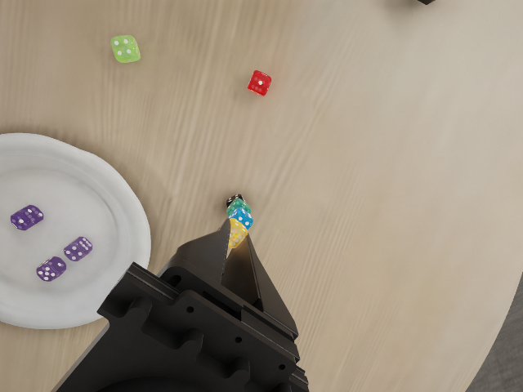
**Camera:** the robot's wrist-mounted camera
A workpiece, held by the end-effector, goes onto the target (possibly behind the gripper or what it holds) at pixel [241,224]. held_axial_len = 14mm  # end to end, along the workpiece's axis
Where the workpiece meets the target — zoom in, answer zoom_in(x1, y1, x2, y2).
zoom_in(190, 180, 290, 280)
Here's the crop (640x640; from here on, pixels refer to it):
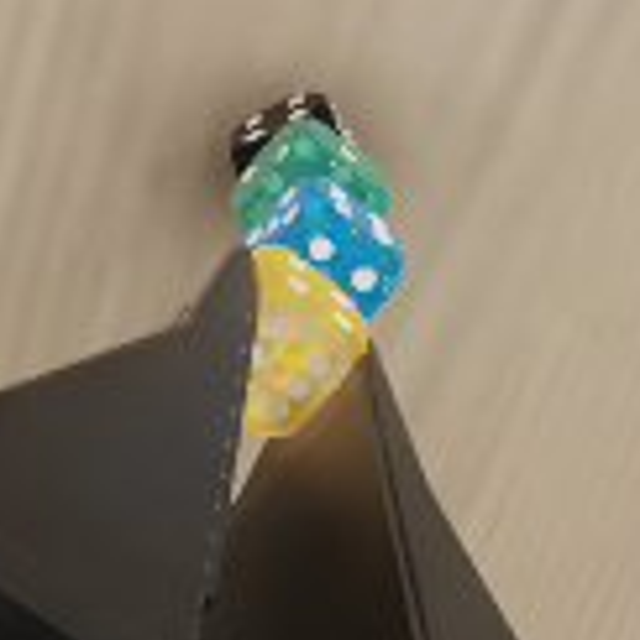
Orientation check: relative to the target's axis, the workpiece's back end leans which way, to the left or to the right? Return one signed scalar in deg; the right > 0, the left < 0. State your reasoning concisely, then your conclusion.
Leading end at (273, 314)
10 mm back along its center line: (273, 352)
If it were straight, that would be at (278, 353)
The difference has a component of 4.3 px to the left
At about 10.13 px/mm, that's 4.3 / 10.13 = 0.4 mm
Its back end leans asin(0.4 / 10) = 2° that way, so its leading end points to the right
Final answer: -2
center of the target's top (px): (325, 283)
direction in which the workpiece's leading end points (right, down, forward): [-0.09, -0.27, 0.96]
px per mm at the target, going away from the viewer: 8.5
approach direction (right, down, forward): [-0.14, -0.28, 0.95]
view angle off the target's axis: 22°
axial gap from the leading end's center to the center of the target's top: 8.0 mm
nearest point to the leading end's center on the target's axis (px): (330, 311)
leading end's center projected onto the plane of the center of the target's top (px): (270, 286)
